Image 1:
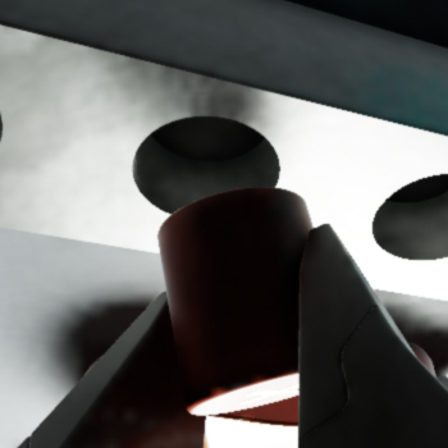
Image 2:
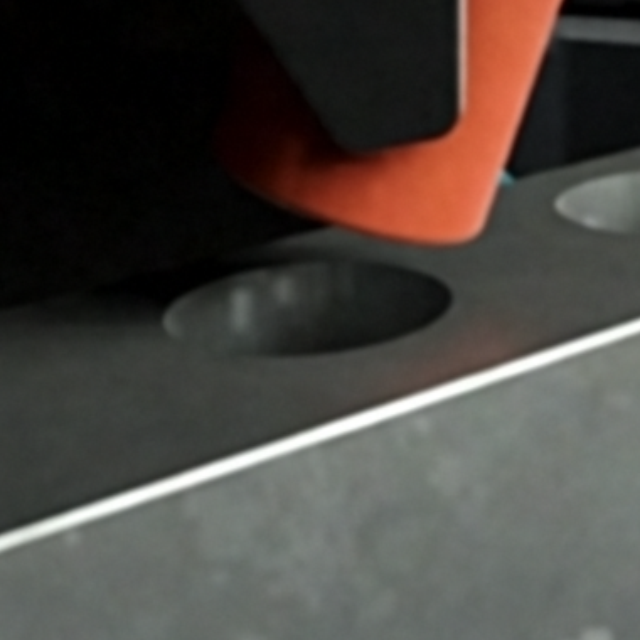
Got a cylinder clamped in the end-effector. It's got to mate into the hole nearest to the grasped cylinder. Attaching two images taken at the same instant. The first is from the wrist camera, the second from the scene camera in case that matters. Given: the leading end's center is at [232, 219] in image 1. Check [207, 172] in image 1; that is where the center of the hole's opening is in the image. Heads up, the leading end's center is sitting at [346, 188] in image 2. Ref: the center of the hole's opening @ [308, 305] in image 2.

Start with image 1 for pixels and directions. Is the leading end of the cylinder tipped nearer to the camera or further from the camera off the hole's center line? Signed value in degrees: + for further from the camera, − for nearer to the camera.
-19

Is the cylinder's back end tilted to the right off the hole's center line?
yes

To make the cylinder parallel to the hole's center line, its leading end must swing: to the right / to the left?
right

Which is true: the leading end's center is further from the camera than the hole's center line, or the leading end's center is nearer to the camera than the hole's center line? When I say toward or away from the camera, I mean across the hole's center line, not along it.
further

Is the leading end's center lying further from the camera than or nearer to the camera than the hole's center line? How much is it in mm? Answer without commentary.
further, 1.7 mm
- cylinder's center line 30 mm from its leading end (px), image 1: [268, 380]
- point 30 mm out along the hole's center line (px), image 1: [202, 297]
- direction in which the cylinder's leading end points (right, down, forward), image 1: [-0.24, -0.85, 0.46]
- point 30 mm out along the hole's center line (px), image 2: [283, 9]
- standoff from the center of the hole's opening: 11.2 mm
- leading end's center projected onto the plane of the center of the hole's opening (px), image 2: [353, 293]
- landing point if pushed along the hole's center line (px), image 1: [232, 179]

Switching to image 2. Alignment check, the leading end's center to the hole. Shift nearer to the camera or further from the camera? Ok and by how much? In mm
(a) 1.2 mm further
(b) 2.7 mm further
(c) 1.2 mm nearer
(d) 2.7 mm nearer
d
